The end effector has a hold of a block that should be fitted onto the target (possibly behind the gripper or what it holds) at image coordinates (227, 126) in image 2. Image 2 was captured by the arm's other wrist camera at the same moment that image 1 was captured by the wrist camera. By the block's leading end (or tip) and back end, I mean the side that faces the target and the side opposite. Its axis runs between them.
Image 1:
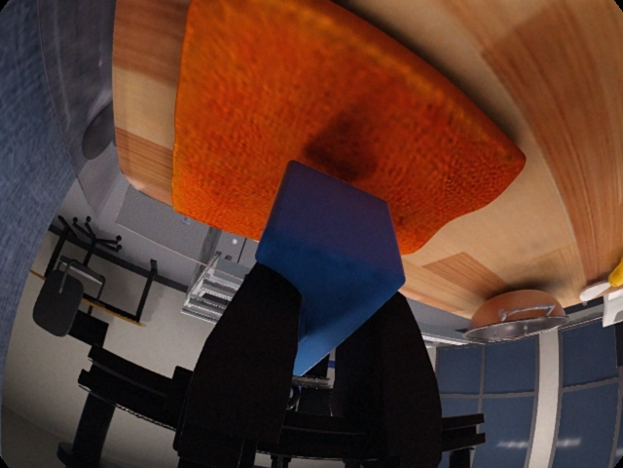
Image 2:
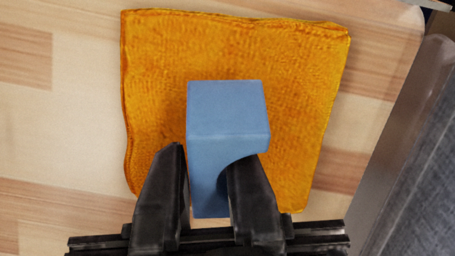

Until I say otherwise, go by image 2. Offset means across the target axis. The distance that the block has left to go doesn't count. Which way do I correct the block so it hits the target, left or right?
right
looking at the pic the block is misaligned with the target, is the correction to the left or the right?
to the right
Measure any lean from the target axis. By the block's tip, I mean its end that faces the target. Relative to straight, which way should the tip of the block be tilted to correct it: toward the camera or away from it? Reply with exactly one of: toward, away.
away
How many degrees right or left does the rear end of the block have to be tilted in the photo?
3° left.
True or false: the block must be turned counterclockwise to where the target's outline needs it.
False
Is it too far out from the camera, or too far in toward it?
Too far in toward the camera, 8.3 mm.
